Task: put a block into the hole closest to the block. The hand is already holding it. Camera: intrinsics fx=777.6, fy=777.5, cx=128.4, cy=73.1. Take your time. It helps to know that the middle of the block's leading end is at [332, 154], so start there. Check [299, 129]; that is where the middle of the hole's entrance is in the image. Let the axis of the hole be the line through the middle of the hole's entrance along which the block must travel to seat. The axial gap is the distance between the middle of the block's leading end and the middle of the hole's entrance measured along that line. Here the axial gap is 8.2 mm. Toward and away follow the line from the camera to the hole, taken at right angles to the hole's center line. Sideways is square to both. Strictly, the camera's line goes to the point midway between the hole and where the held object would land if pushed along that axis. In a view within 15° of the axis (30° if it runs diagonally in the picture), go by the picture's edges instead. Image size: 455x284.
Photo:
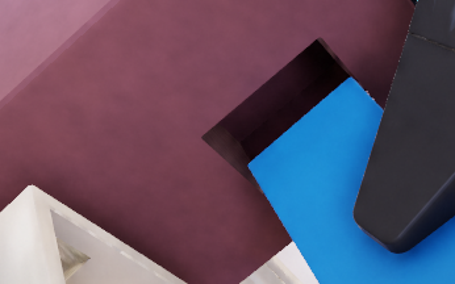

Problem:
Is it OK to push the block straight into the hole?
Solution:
Not yet. Move the block 2.4 mm left and 4.1 mm to the near side. Then slide it straight in.

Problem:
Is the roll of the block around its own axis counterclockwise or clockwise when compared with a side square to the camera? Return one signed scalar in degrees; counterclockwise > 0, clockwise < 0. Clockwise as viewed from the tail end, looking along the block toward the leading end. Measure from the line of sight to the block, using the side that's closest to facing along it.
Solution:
5.8

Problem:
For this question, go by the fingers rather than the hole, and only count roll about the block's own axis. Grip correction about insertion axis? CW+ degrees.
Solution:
+6.2°

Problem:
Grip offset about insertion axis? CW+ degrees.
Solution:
-6.2°

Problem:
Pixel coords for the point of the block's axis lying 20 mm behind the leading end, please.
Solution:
[377, 212]

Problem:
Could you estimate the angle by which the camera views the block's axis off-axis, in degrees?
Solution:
45.8

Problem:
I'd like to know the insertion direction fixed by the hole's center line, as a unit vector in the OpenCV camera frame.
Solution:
[-0.23, -0.50, 0.84]

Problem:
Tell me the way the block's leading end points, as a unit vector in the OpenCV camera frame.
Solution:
[-0.23, -0.50, 0.84]

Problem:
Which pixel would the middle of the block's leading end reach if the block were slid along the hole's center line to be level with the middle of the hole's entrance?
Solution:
[316, 134]

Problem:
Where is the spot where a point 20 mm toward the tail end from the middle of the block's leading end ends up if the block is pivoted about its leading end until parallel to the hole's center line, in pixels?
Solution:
[377, 212]
